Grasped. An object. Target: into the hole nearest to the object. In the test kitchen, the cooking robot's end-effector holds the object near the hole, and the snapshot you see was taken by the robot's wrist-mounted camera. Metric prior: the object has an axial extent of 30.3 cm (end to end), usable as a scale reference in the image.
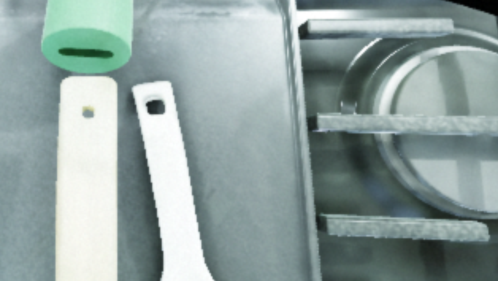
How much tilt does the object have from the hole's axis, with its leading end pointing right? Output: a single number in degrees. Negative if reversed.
-4
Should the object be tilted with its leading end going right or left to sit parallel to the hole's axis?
right
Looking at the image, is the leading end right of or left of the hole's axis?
right
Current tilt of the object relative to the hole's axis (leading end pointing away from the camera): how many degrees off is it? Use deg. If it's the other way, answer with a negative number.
-1
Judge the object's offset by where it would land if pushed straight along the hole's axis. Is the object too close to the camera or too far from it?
Too close
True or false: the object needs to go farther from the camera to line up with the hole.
True
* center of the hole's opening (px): (85, 53)
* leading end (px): (88, 78)
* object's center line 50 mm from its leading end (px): (88, 185)
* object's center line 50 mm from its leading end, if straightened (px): (79, 185)
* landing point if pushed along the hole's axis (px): (91, 46)
